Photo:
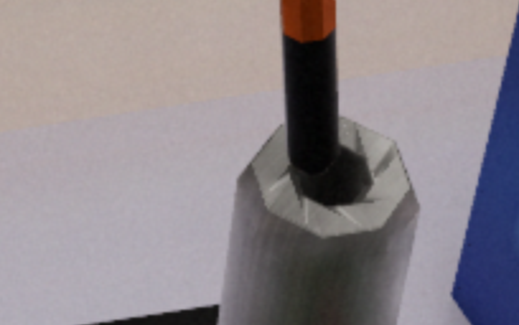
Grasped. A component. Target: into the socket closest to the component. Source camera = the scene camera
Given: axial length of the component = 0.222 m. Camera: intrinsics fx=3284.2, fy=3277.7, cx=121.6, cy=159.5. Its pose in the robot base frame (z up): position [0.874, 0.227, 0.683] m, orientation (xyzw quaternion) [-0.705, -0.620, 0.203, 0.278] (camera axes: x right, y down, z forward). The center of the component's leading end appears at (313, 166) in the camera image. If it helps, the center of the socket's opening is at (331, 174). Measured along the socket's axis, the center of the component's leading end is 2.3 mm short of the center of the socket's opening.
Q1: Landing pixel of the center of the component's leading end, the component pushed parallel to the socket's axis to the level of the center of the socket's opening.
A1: (311, 176)
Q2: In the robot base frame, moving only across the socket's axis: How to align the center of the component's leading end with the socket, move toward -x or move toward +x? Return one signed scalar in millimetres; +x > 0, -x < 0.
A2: -0.1
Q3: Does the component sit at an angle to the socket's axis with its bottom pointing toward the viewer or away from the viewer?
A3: Toward
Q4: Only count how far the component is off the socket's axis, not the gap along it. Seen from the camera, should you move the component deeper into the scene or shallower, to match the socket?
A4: Deeper
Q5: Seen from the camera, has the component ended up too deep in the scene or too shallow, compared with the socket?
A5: Too shallow
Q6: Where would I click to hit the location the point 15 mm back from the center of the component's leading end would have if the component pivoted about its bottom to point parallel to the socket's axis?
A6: (324, 95)
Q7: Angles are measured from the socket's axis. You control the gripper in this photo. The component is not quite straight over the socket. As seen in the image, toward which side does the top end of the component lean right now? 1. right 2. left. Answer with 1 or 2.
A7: 2
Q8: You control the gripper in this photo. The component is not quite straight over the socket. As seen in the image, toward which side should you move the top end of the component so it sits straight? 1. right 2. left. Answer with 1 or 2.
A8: 1
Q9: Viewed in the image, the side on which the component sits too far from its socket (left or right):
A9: Left
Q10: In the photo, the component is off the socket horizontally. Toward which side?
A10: The left side
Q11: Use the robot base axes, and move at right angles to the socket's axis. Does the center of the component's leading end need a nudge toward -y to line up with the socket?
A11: No
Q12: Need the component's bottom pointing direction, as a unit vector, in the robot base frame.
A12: [0.08, 0.12, -0.99]
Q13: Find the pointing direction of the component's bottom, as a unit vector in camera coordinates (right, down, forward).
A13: [0.07, 0.69, 0.72]
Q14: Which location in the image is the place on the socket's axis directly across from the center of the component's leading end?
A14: (333, 164)
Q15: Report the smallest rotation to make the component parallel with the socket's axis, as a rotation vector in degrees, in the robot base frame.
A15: [-7, 5, 0]
